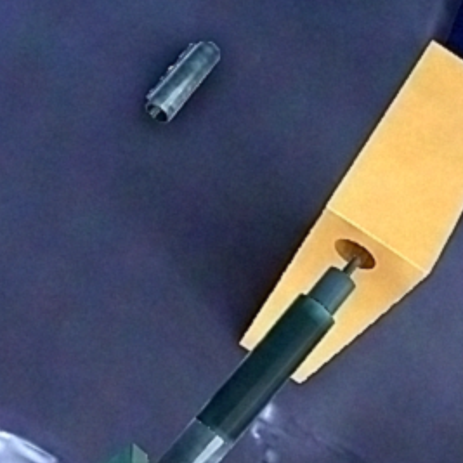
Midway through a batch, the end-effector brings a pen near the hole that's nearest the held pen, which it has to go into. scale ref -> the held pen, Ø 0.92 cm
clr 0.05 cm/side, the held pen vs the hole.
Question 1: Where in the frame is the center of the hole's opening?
[354, 254]

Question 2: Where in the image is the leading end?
[358, 257]

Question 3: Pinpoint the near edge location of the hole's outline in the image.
[360, 244]

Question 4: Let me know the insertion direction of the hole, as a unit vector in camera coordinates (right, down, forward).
[0.54, -0.79, 0.29]

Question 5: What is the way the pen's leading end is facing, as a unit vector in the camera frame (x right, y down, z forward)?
[0.65, -0.74, 0.16]

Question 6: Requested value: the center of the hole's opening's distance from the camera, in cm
16.3 cm

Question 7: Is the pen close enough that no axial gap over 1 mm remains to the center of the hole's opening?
No

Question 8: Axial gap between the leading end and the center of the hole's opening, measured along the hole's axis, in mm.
5 mm

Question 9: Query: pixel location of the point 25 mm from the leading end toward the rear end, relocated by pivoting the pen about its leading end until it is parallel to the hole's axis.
[296, 358]

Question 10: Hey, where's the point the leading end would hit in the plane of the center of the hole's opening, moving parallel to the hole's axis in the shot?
[370, 238]

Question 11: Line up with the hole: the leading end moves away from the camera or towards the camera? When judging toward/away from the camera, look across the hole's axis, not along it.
Away

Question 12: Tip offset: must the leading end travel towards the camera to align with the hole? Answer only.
No

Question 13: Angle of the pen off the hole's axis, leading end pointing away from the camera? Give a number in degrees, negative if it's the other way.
-6.6
